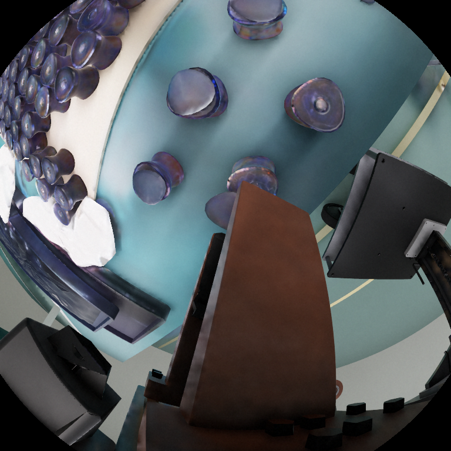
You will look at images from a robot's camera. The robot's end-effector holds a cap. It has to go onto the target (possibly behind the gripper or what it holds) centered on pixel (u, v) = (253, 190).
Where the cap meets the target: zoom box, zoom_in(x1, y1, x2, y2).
zoom_in(160, 130, 300, 270)
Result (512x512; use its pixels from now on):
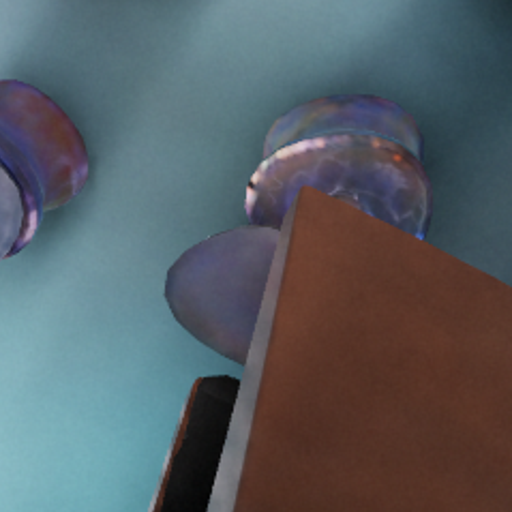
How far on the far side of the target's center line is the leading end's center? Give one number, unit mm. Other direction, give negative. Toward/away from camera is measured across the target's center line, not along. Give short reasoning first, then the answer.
Leading end at [257, 299], target at [340, 220]
Gap along the axis ≈ 13.7 mm
Pushed straight on, it lands at [273, 244]
Its miss has a component of 35.9 px further from the camera
Scale that way ≈ 7.21 px/mm
Offset = 35.9 / 7.21 = 5.0 mm
=> 5.0
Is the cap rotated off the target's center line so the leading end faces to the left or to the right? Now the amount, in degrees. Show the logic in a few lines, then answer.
Leading end at [257, 299]
10 mm back along its center line: [233, 361]
If it were straight, that would be at [243, 352]
The difference has a component of 8.6 px to the left
At about 10.2 px/mm, that's 8.6 / 10.2 = 0.8 mm
Its back end leans asin(0.8 / 10) = 5° that way, so its leading end points to the right
=> right, 5°
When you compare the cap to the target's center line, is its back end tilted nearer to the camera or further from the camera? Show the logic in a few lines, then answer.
Leading end at [257, 299]
10 mm back along its center line: [233, 361]
If it were straight, that would be at [243, 352]
The difference has a component of 11.0 px further from the camera
At about 8.15 px/mm, that's 11.0 / 8.15 = 1.3 mm
Its back end leans asin(1.3 / 10) = 7° that way, so its leading end points nearer to the camera
=> further
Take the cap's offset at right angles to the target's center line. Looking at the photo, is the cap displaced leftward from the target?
Yes
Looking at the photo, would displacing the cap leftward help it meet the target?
No
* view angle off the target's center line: 24°
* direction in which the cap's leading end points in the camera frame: [0.26, -0.66, 0.71]
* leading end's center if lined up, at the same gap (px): [335, 274]
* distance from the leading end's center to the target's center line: 9.1 mm
